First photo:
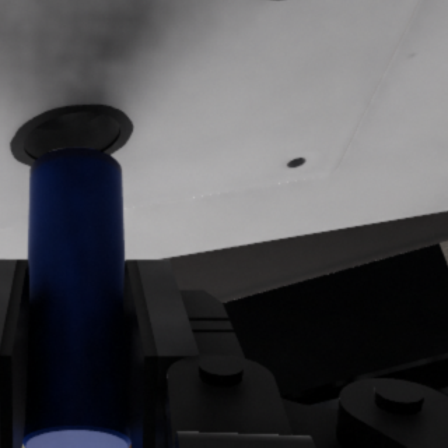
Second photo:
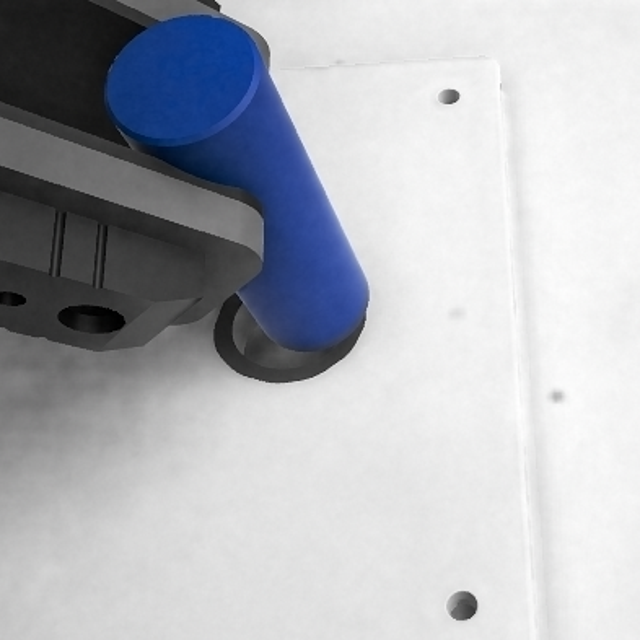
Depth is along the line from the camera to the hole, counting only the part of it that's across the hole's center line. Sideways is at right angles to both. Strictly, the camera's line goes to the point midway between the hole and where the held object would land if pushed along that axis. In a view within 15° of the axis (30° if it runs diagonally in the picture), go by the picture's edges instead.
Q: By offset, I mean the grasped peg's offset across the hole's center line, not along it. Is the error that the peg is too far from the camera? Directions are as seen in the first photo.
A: Yes
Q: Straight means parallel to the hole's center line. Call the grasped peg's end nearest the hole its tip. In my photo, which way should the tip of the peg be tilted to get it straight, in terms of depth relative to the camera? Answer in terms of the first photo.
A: Toward the camera
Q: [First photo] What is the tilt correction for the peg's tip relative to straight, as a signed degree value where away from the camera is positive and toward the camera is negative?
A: -5°
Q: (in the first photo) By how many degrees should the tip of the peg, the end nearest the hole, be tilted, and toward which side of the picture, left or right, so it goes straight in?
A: 10° to the left
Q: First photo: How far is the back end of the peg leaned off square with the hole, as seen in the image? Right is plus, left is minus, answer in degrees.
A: -10°
